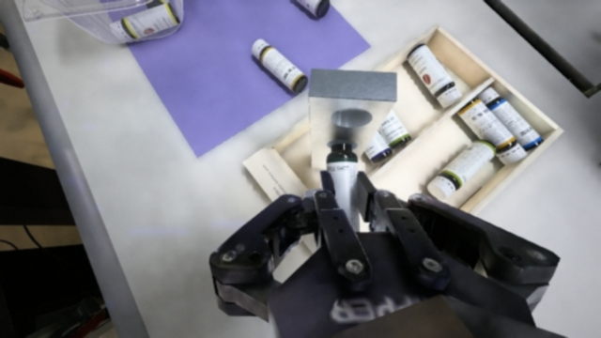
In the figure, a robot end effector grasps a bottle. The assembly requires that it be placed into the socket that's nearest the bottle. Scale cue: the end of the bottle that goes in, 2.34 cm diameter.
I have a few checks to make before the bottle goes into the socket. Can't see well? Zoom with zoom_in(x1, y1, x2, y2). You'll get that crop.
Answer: zoom_in(270, 110, 390, 230)
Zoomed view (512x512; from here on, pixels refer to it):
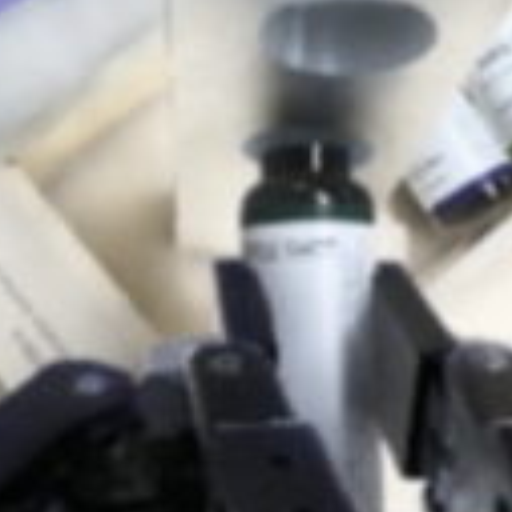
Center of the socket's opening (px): (307, 151)
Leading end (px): (304, 153)
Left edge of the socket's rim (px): (241, 149)
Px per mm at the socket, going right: 5.6
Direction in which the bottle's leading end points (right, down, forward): [-0.01, -0.99, 0.10]
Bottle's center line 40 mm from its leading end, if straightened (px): (290, 374)
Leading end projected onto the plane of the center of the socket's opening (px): (305, 145)

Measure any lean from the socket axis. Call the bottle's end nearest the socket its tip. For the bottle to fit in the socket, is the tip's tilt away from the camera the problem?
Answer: No

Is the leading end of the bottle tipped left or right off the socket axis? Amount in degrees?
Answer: Left, 5°

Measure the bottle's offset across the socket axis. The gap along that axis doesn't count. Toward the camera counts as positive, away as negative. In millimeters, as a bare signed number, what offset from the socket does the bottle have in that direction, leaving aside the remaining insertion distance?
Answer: 3.4
